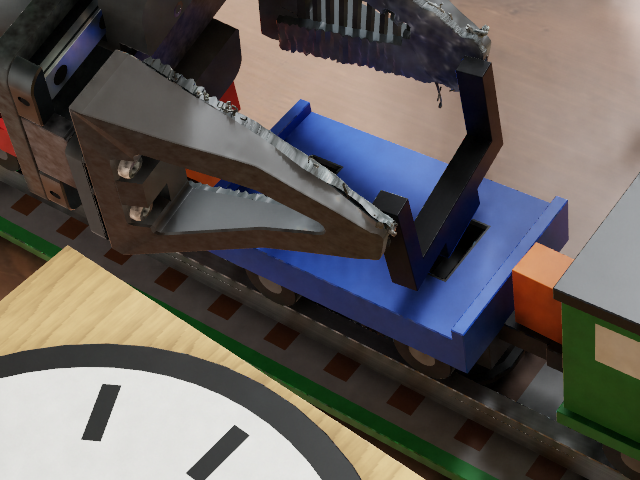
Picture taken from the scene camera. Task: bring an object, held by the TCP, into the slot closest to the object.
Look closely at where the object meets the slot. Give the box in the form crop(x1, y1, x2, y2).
crop(330, 50, 640, 360)
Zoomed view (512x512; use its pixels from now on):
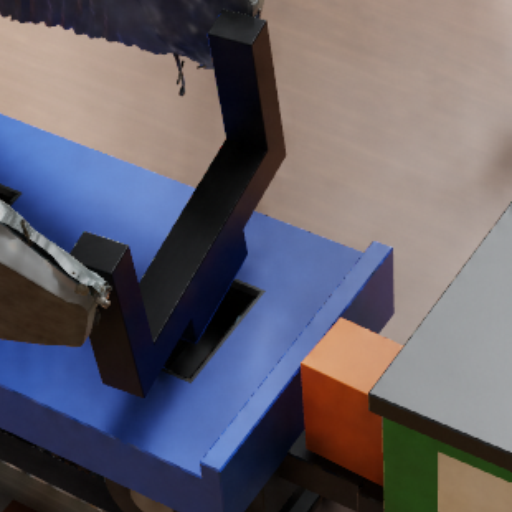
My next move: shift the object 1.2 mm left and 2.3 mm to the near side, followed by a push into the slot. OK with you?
No. Tilt the object's rear end 3 deg right and 7 deg to the far side, pivoting on its lower end. Turn it 5 deg clockwise, as seen from its rear end. Then make that move, and push it straight in.
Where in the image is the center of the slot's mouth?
(199, 323)
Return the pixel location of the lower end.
(203, 297)
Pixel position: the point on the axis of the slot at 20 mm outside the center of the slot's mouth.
(189, 242)
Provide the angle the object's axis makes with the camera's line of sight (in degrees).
37 deg
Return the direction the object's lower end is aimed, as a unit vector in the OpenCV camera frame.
[0.20, 0.58, 0.79]
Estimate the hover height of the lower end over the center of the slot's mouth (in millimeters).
3.9 mm
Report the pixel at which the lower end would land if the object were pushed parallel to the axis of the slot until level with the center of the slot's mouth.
(205, 313)
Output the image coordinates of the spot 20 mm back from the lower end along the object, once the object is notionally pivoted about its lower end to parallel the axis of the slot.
(194, 215)
